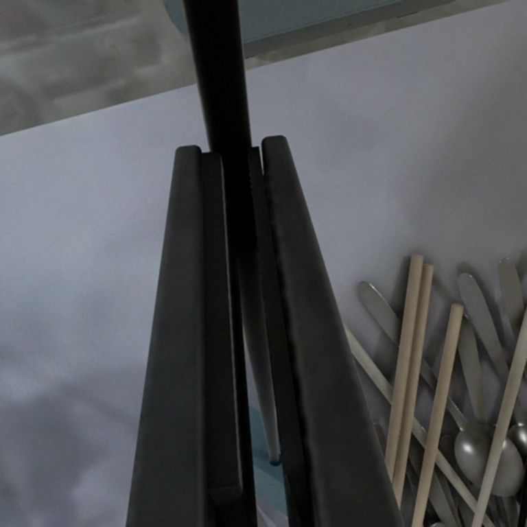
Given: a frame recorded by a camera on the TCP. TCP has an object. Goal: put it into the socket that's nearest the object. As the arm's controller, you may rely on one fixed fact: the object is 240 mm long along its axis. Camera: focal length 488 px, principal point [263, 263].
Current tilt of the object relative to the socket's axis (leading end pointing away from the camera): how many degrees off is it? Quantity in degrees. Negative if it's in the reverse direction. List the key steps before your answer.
If it were straight, the object would be seen about 27° from end-on
It's seen about 13° from end-on
Its tail end leans 27 - 13 = 14° nearer to the camera, so its leading end points further from the camera
So: 14
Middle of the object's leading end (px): [274, 458]
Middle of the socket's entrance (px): [275, 459]
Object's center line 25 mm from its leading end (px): [272, 445]
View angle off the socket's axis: 27 degrees
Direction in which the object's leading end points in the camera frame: [0.05, 0.57, 0.82]
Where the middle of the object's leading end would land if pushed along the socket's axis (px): [274, 459]
